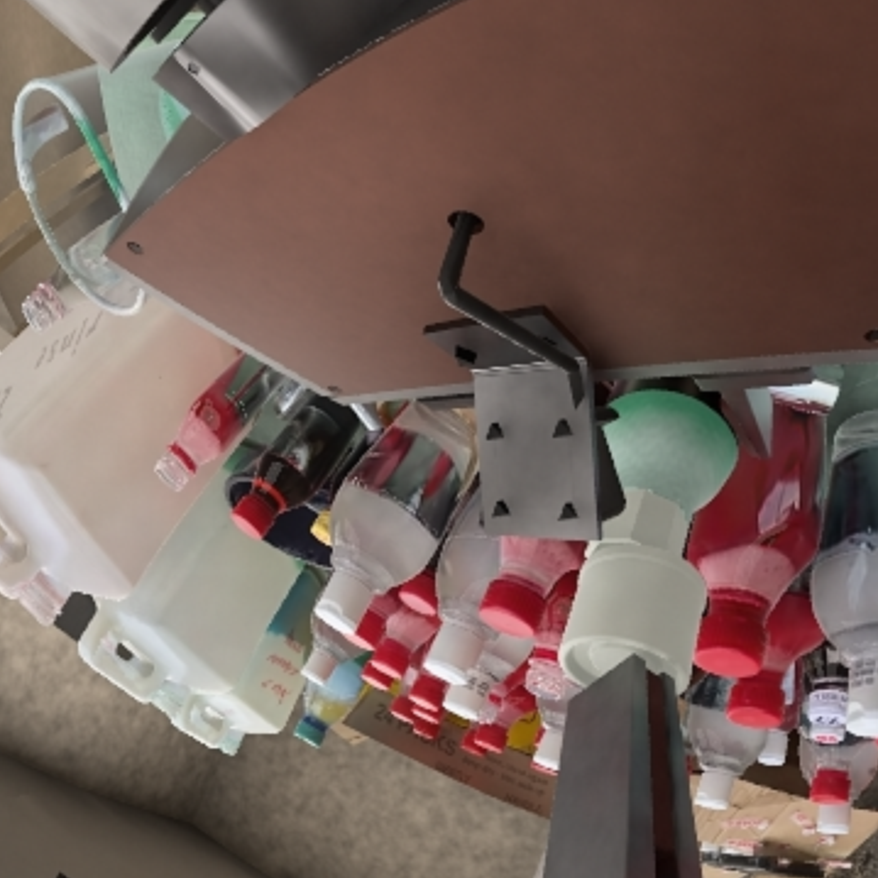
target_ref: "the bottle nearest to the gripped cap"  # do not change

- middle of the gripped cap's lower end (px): [644, 582]
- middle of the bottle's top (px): [629, 565]
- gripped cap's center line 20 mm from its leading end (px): [627, 651]
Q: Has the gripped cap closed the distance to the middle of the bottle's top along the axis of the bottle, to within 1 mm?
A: no
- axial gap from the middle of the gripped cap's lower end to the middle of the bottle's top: 11 mm
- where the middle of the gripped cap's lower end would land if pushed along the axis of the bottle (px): [654, 547]
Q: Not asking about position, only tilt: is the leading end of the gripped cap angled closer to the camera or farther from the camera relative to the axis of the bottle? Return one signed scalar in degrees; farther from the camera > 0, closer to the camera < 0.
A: 8
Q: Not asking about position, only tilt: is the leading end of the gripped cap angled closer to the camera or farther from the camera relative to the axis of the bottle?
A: farther
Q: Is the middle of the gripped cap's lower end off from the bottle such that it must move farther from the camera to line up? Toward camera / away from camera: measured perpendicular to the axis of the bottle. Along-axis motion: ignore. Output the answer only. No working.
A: yes
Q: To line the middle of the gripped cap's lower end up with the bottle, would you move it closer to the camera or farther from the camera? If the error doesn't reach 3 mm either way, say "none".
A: farther
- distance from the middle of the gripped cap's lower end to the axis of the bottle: 13 mm
